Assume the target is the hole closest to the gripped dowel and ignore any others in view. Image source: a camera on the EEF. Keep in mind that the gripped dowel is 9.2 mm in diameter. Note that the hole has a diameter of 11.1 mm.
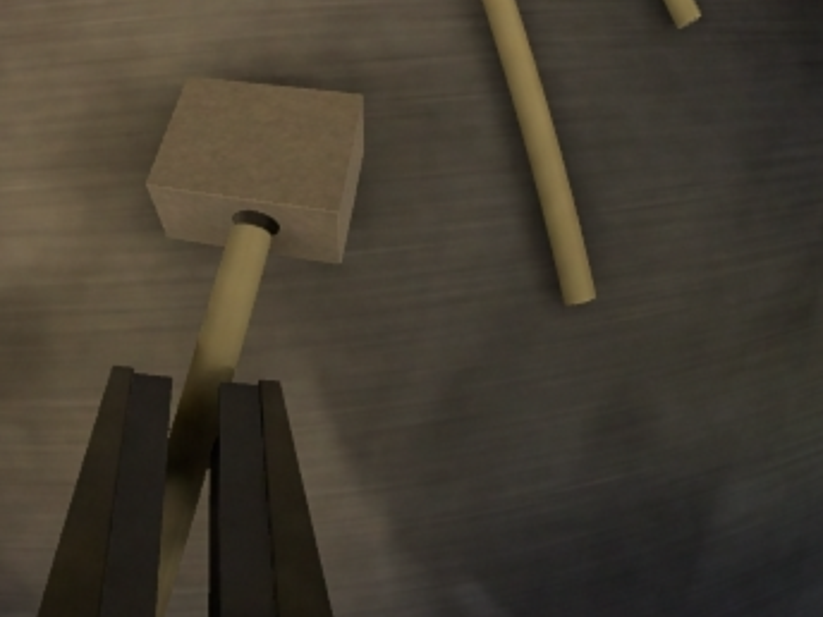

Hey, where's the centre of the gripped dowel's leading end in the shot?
(251, 231)

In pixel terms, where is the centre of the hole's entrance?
(256, 223)

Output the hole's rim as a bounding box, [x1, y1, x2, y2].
[232, 209, 280, 236]

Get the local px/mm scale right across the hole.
4.4

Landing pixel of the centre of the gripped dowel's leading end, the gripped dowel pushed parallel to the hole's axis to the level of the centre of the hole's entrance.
(255, 217)

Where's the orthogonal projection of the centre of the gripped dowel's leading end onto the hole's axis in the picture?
(252, 237)

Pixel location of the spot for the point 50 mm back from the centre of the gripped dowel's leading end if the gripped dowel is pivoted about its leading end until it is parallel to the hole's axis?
(189, 445)

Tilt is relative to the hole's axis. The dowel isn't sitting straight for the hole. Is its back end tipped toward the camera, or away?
Away
